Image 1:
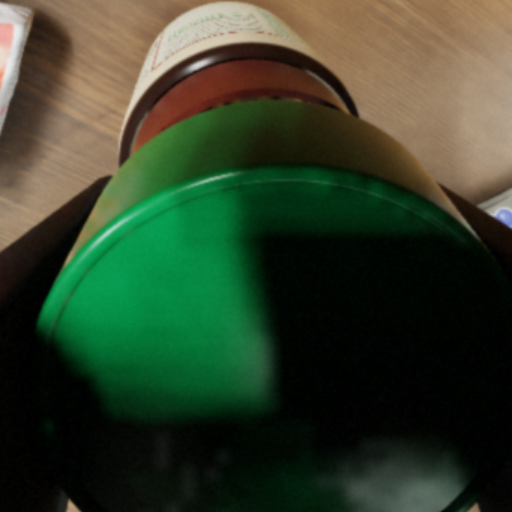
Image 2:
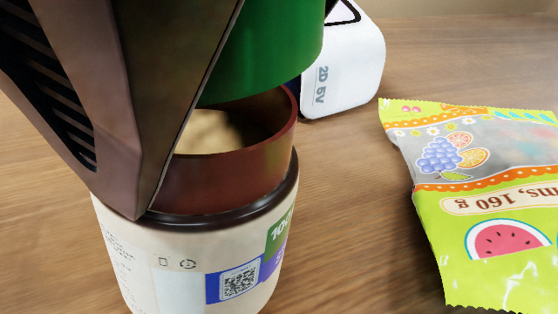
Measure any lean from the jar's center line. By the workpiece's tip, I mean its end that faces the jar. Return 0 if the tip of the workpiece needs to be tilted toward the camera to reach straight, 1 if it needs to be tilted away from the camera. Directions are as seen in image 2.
0

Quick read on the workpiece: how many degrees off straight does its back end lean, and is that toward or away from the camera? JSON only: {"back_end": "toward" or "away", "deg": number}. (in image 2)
{"back_end": "toward", "deg": 3}

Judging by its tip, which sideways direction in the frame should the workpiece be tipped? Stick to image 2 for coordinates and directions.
Left
